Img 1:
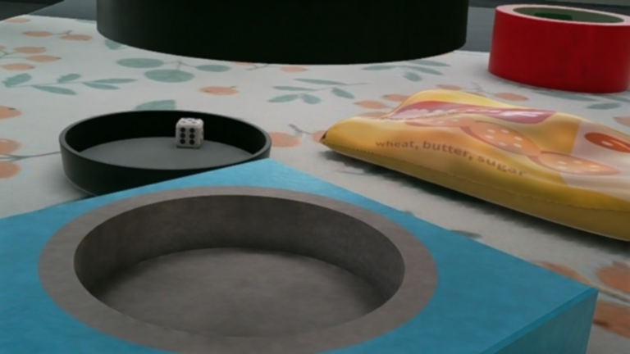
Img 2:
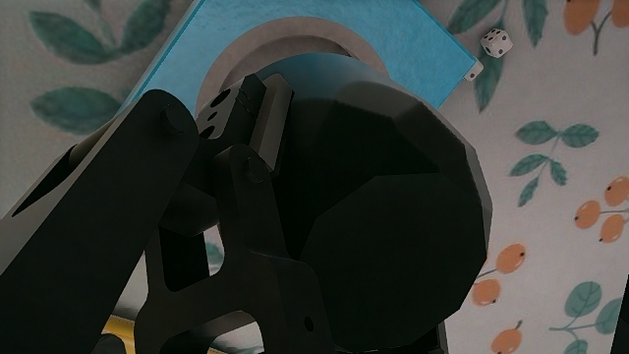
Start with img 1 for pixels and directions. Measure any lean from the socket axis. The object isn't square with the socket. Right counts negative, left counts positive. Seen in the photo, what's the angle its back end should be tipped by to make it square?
-2°
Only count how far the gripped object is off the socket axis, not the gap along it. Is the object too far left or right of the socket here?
right
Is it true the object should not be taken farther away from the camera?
No
